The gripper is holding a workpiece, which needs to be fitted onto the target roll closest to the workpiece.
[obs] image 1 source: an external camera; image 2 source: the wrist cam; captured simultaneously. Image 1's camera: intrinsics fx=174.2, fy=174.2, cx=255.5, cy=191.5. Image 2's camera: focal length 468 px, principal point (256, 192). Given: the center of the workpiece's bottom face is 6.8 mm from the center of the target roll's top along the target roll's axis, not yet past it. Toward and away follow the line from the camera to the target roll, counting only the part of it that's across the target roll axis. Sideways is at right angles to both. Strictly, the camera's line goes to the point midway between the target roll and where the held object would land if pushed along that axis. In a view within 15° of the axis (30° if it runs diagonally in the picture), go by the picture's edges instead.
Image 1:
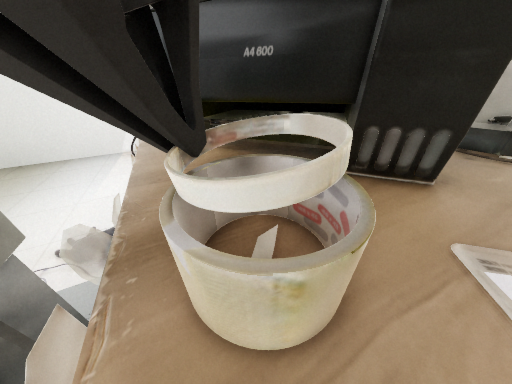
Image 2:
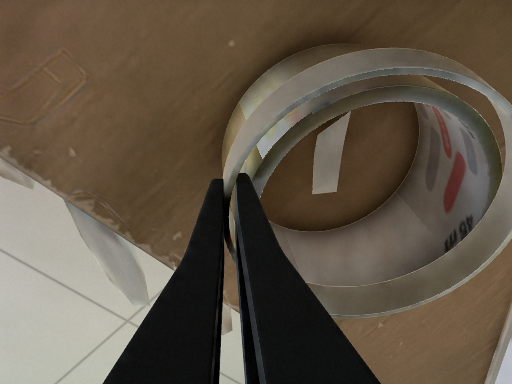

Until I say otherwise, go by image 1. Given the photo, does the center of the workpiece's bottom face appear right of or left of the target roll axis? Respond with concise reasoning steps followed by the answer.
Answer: Leading end at (257, 158), target roll at (264, 185)
Gap along the axis ≈ 6.8 mm
Pushed straight on, it lands at (257, 170)
Its miss has a component of 6.6 px left
Scale that way ≈ 1.98 px/mm
Offset = 6.6 / 1.98 = 3.3 mm
=> left

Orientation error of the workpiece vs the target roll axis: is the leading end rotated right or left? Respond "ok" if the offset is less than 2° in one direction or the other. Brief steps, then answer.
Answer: Leading end at (257, 158)
10 mm back along its center line: (254, 140)
If it were straight, that would be at (257, 139)
The difference has a component of 2.8 px left
At about 2.02 px/mm, that's 2.8 / 2.02 = 1.4 mm
Its back end leans asin(1.4 / 10) = 8° that way, so its leading end points right
=> right

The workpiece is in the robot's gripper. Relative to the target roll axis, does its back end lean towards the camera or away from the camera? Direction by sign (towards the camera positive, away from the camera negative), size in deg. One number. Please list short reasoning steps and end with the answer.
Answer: If it were straight, the workpiece would be seen about 69° from end-on
It's seen about 67° from end-on
Its back end leans 69 - 67 = 2° towards the camera, so its leading end points away from the camera
=> 2

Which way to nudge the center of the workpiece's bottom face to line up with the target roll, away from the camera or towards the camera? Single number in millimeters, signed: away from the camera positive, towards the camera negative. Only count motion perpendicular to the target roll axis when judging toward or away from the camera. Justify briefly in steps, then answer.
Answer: Image 1: leading end at (257, 158), target roll at (264, 185)
Image 2: leading end at (365, 190), target roll at (374, 218)
Let g be the gap along the axis, d the offset away from image 1's camera, and s the offset to the right in image 1
s ≈ -3.3 mm
In image 1 it looks 14.1 mm out along the axis: 0.87 g + 0.49 d + 0.01 s = 14.1
In image 2 it looks -8.1 mm out along the axis: 0.66 g - 0.7 d + 0.26 s = -8.1
Solving: g = 6.8 mm, d = 16.8 mm
=> -16.8
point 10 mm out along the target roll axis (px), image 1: (264, 165)
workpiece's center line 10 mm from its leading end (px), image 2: (374, 211)
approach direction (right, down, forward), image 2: [-0.17, -0.50, 0.85]
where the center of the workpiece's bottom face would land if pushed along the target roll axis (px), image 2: (357, 179)

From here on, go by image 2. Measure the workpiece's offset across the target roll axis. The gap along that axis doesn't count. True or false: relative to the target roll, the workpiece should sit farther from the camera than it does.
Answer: True
